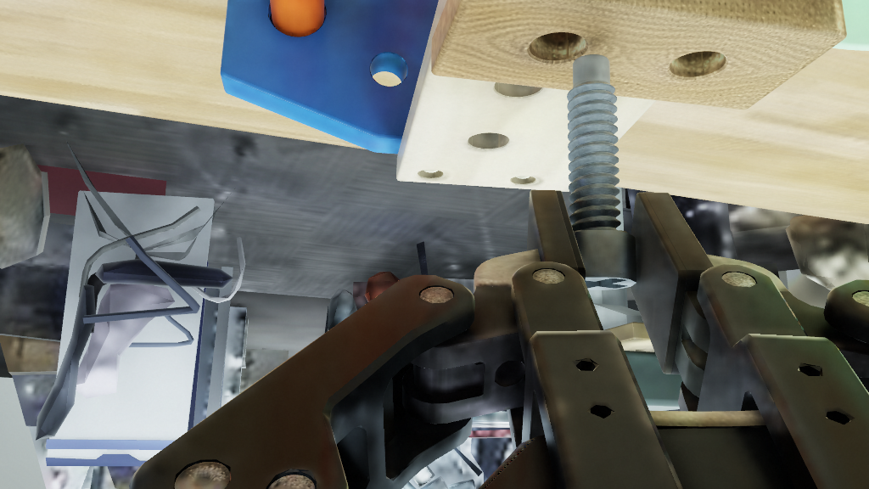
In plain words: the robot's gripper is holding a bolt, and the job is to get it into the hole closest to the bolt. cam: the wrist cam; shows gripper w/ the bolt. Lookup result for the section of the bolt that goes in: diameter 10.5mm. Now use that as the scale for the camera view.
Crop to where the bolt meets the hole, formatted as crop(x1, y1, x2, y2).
crop(460, 0, 740, 280)
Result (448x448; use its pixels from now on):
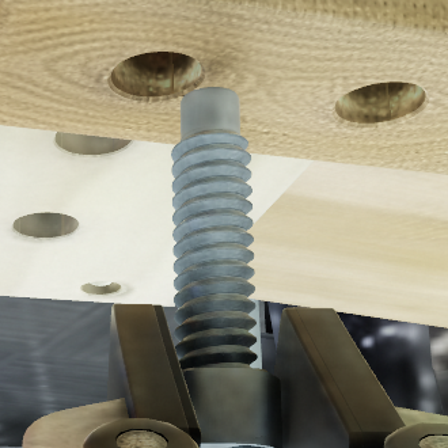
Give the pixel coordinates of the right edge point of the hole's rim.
[202, 73]
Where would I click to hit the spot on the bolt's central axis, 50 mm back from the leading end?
[217, 438]
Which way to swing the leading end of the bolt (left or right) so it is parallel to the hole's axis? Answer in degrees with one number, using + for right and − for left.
-1
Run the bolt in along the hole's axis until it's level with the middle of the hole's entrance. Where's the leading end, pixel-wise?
[208, 71]
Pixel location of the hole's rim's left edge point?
[110, 81]
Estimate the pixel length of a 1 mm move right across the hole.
6.9
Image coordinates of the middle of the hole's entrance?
[156, 77]
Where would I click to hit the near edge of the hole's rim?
[154, 53]
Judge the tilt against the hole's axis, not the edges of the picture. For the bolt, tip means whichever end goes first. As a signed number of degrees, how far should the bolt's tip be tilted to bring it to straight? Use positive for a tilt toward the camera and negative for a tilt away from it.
-3°
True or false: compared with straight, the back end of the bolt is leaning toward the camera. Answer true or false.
false
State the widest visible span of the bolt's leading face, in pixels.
59 px
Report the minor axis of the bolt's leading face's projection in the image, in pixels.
25 px
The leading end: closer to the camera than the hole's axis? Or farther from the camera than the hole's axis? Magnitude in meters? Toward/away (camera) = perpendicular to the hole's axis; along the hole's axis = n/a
closer, 0.0005 m
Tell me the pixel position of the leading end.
[209, 98]
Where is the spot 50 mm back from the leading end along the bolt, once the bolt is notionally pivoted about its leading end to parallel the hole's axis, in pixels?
[224, 434]
